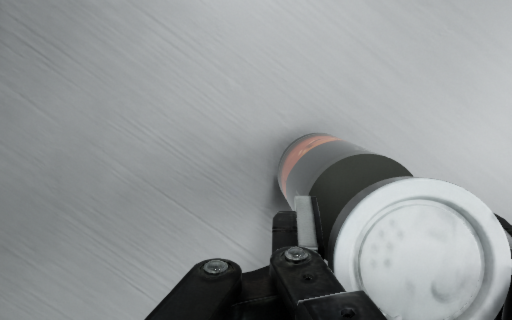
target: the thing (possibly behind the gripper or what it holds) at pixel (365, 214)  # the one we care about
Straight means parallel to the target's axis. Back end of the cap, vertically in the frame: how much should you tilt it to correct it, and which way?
8°, down
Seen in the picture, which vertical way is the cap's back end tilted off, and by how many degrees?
Up, 8°
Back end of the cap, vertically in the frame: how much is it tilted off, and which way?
8°, up
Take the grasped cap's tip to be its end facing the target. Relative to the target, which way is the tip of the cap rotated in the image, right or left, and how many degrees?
Right, 5 degrees
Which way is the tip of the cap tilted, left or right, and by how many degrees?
Right, 5 degrees
